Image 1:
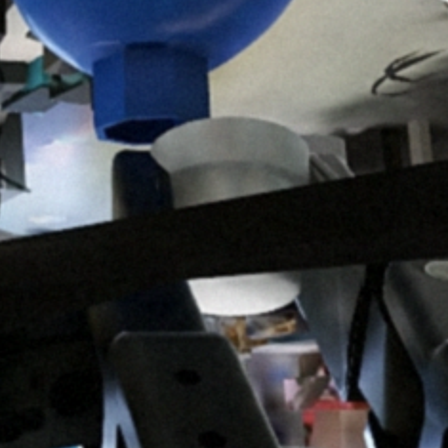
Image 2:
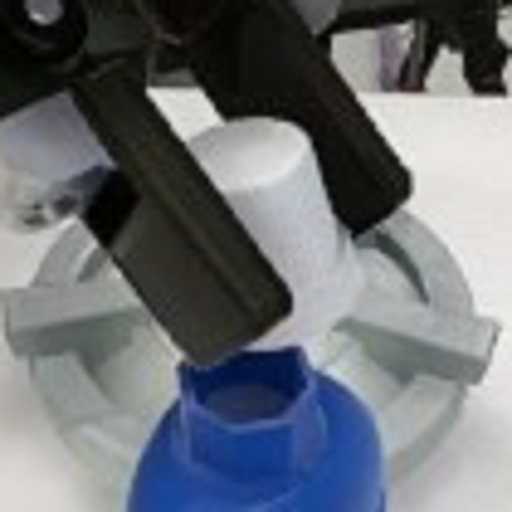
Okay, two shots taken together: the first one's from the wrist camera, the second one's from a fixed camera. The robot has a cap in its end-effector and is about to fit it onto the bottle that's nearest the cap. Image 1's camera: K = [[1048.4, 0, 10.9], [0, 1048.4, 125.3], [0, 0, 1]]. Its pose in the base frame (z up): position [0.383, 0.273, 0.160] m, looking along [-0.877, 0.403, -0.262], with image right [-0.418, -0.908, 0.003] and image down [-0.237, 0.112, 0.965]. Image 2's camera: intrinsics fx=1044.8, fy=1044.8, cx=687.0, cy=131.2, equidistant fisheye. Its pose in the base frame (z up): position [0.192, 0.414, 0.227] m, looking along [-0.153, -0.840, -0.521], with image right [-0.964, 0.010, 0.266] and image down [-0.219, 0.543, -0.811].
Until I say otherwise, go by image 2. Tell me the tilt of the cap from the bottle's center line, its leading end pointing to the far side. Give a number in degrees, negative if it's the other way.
-8
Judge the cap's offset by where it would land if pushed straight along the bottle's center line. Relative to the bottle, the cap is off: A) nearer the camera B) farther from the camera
B
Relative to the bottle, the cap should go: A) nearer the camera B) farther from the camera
A
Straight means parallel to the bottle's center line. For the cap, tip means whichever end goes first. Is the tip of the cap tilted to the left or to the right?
The tip is tilted to the right.
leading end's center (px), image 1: (227, 154)
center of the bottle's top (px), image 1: (153, 131)
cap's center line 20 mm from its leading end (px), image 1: (235, 272)
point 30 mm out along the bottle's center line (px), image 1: (160, 317)
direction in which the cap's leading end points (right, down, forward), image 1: [0.05, -0.86, 0.50]
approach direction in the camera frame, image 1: [0.00, -0.97, 0.26]
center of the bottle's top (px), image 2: (246, 376)
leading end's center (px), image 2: (275, 294)
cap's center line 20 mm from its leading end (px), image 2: (245, 173)
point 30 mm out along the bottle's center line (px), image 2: (245, 207)
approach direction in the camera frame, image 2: [-0.27, 0.81, 0.52]
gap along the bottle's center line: 5.0 mm
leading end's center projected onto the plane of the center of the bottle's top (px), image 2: (274, 318)
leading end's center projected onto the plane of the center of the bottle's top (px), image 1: (225, 124)
